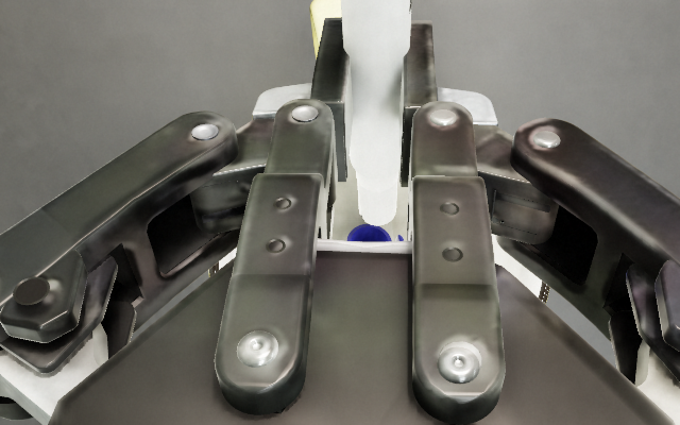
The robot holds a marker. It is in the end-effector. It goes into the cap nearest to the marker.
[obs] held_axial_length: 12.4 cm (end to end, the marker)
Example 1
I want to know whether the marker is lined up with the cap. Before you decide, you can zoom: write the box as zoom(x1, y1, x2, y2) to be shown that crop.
zoom(280, 140, 450, 310)
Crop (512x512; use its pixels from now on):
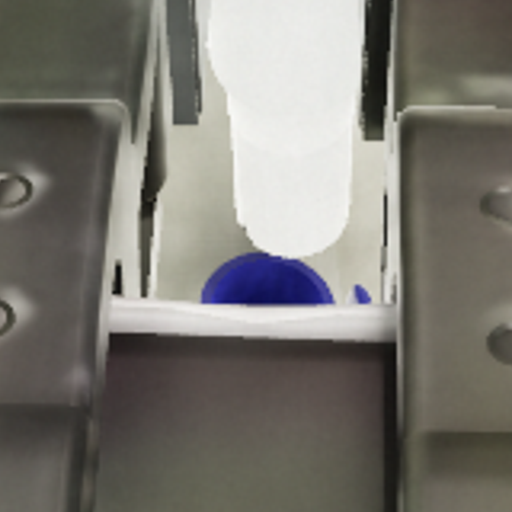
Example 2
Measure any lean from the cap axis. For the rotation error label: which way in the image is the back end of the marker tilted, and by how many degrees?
Left, 8°
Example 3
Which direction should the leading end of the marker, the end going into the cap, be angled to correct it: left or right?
left
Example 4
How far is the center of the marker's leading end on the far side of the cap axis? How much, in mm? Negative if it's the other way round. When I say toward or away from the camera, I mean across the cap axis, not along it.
+1.9
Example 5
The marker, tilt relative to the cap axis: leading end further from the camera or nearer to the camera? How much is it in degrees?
Further, 3 degrees
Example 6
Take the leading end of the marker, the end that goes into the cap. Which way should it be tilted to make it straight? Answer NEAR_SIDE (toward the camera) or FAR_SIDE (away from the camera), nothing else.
NEAR_SIDE
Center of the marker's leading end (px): [292, 208]
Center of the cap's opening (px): [268, 311]
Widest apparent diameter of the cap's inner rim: 117 px
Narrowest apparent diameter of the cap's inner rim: 102 px
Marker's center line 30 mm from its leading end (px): [291, 46]
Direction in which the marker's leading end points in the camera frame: [0.05, 0.50, 0.87]
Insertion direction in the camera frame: [-0.09, 0.51, 0.86]
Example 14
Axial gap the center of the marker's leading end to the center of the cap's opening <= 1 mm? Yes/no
No
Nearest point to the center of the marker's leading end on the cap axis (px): [292, 223]
